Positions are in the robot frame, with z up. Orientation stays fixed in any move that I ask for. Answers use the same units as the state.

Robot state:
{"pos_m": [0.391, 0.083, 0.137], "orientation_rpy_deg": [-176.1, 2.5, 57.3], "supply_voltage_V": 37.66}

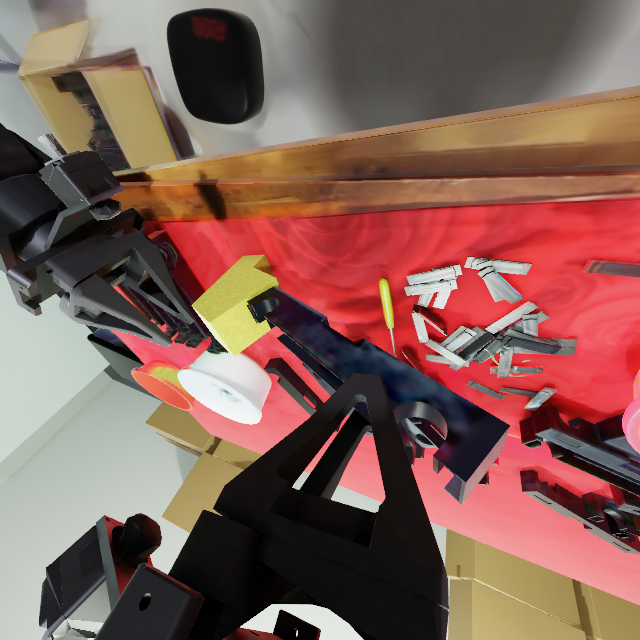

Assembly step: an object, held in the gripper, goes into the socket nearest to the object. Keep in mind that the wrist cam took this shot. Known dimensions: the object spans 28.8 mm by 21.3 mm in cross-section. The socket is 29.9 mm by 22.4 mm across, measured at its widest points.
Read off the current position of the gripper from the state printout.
[0.391, 0.083, 0.137]
